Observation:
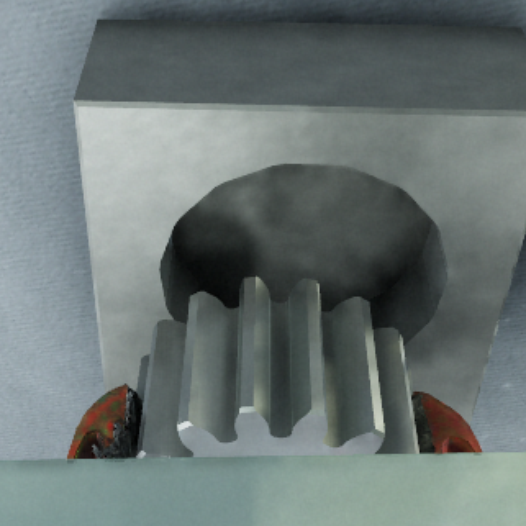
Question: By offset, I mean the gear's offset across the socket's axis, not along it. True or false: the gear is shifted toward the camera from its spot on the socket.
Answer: False
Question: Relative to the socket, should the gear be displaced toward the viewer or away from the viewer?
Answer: Toward the viewer
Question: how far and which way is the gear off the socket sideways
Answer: 4.9 mm left
